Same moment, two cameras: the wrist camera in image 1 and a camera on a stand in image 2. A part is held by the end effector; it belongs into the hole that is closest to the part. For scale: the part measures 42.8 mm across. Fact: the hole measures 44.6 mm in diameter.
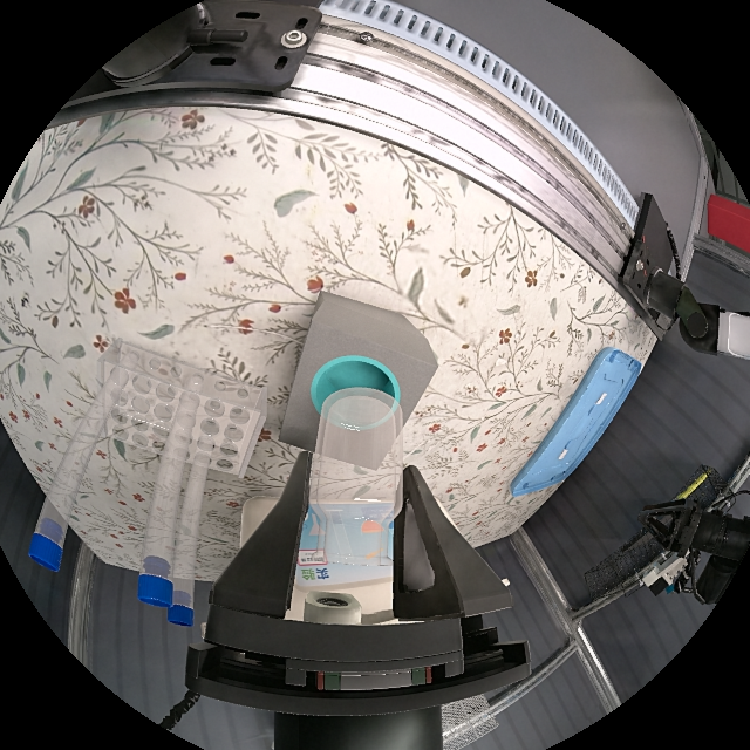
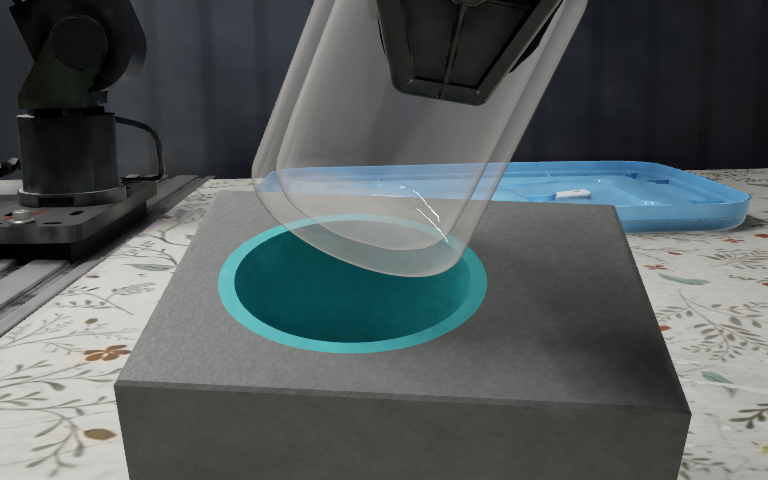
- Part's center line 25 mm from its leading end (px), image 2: [404, 105]
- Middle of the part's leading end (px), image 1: [362, 406]
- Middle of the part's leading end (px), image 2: [351, 224]
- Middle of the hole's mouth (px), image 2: [353, 274]
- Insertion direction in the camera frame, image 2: [-0.01, 0.88, 0.48]
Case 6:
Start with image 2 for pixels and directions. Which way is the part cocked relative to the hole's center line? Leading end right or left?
Left
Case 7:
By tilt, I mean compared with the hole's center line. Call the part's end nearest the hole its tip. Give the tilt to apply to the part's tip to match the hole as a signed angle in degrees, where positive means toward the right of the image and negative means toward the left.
+22.3°
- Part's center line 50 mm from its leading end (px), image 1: [355, 498]
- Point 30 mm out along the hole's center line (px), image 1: [350, 431]
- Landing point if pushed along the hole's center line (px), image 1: [363, 397]
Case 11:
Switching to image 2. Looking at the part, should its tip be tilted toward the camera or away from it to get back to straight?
away
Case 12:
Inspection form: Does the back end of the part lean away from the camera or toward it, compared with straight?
The back end leans 4.6° away from the camera.
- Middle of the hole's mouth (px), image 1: [355, 396]
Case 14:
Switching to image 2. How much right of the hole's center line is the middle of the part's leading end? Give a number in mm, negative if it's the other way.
-0.2
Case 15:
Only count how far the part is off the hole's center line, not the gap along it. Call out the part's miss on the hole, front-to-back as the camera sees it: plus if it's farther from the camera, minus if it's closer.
+4.7 mm
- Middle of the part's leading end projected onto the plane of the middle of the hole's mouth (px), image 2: [352, 262]
